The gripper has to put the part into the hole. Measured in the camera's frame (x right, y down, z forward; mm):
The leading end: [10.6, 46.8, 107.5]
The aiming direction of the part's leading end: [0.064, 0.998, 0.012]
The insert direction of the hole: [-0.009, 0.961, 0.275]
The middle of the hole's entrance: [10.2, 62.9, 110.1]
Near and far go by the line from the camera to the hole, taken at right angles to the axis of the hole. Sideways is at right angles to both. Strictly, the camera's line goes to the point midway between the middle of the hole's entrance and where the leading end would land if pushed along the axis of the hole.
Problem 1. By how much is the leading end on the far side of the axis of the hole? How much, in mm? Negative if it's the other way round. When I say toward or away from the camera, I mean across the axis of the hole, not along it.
2.0
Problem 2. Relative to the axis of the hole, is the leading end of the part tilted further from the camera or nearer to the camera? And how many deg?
nearer, 14.6°
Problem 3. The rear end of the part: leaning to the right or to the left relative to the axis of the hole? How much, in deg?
left, 6.0°
